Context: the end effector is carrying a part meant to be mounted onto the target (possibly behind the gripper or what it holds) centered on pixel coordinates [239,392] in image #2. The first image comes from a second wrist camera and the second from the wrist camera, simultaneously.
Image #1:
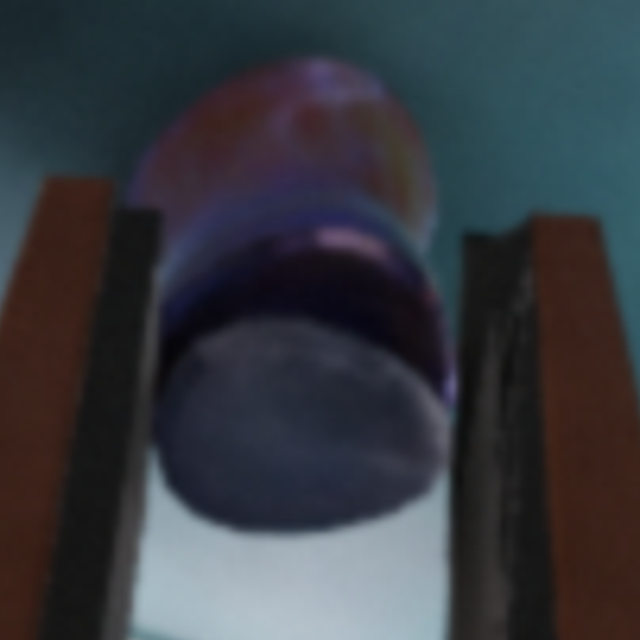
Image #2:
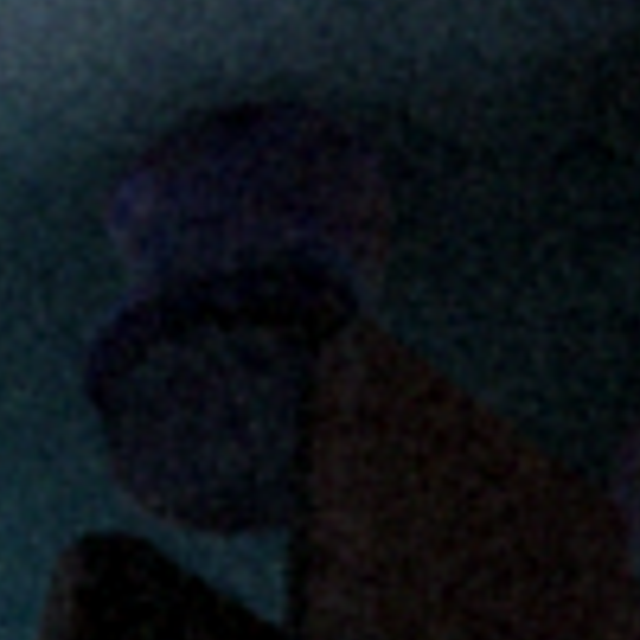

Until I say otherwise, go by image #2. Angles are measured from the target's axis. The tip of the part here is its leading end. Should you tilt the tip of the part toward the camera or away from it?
toward
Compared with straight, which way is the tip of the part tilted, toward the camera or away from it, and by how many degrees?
Away from the camera, 6.4°
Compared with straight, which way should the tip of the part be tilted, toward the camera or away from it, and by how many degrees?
Toward the camera, 6.4°
